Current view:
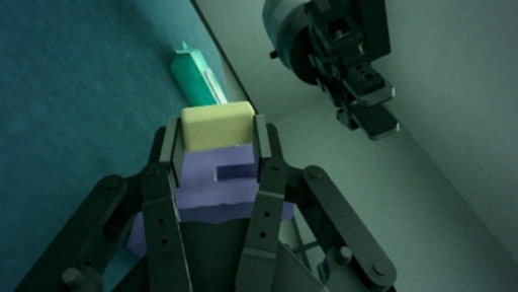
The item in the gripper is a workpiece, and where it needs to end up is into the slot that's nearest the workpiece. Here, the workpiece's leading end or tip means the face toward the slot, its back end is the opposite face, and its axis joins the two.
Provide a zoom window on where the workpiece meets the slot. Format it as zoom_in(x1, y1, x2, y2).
zoom_in(160, 80, 330, 250)
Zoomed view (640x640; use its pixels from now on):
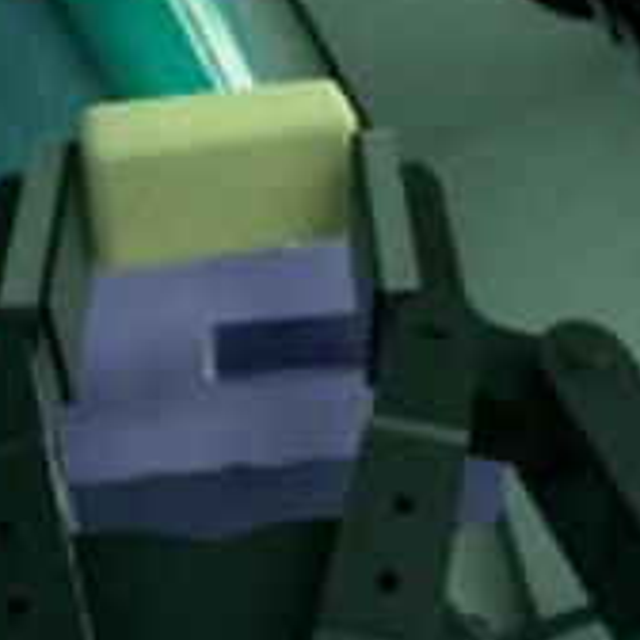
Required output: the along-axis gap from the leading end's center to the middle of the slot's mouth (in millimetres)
36.2 mm
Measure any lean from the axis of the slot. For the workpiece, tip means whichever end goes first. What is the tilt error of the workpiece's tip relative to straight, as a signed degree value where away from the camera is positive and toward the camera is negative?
-2°
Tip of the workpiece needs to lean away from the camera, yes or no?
Yes
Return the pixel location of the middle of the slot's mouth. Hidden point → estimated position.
(320, 343)
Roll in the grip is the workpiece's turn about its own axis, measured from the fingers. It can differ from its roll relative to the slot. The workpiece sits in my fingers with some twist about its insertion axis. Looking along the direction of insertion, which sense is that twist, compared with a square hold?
Counterclockwise
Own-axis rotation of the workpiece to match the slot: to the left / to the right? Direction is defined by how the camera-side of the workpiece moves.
Left
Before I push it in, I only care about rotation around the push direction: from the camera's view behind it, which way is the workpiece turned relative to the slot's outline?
Counterclockwise
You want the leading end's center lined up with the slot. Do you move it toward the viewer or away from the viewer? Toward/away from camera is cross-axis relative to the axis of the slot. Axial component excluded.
Away
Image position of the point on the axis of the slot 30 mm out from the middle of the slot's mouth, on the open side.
(315, 223)
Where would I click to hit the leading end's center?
(223, 236)
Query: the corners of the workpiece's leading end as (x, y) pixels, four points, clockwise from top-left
(94, 232), (331, 197), (353, 241), (101, 281)
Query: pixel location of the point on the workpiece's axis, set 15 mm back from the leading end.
(217, 160)
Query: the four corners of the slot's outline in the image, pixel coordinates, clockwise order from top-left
(206, 324), (423, 306), (438, 363), (206, 384)
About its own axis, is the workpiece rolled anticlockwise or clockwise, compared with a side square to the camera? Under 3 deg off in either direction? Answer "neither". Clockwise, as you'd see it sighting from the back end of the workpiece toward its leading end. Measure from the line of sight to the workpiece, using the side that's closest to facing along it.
Anticlockwise
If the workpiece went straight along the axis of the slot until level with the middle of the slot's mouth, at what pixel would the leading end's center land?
(239, 387)
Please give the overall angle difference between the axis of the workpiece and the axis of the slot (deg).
2 deg
